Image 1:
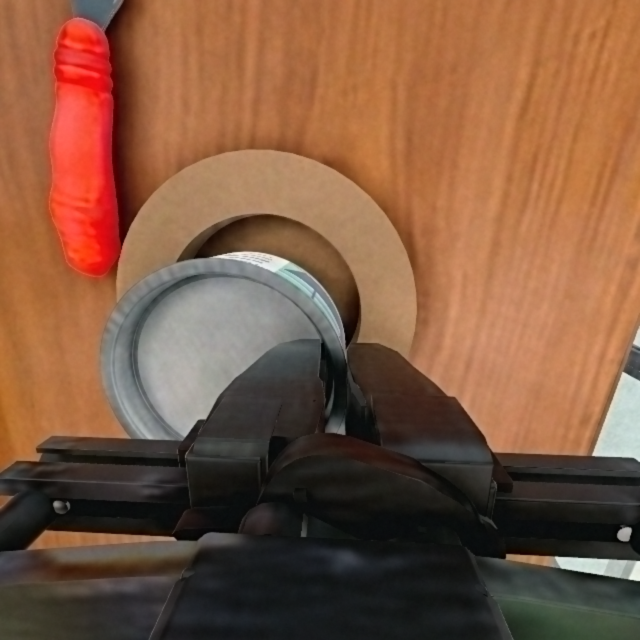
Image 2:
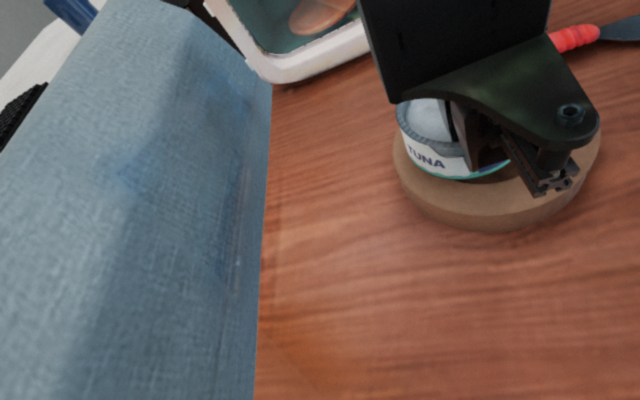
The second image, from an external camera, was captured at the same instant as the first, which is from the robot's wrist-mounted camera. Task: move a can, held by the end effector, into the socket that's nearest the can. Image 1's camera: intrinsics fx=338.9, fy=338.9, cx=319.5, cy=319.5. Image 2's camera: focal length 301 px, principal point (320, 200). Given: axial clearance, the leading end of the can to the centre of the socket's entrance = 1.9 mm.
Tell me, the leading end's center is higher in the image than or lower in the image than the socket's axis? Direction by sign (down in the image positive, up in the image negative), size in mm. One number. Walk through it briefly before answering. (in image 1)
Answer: Leading end at (252, 344), socket at (262, 315)
Gap along the axis ≈ 1.9 mm
Pushed straight in, it lands at (254, 342)
Its miss has a component of 27.2 px down in the image
Scale that way ≈ 2.69 px/mm
Offset = 27.2 / 2.69 = 10.1 mm
Final answer: 10.1
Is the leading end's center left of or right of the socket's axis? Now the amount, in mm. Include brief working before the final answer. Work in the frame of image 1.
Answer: Leading end at (252, 344), socket at (262, 315)
Gap along the axis ≈ 1.9 mm
Pushed straight in, it lands at (254, 342)
Its miss has a component of 9.8 px left
Scale that way ≈ 2.78 px/mm
Offset = 9.8 / 2.78 = 3.5 mm
Final answer: 3.5 mm left
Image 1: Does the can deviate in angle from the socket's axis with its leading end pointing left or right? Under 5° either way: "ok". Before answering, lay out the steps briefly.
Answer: Leading end at (252, 344)
30 mm back along its center line: (224, 383)
If it were straight, that would be at (224, 383)
The difference has a component of 0.1 px right
At about 3.64 px/mm, that's 0.1 / 3.64 = 0.0 mm
Its tail end leans asin(0.0 / 30) = 0° that way
Final answer: ok
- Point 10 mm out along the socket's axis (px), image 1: (255, 324)
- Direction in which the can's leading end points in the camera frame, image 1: [0.07, -0.28, 0.96]
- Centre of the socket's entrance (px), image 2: (481, 134)
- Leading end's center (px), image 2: (461, 134)
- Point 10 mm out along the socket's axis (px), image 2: (481, 123)
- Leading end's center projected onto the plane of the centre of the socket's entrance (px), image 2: (461, 136)
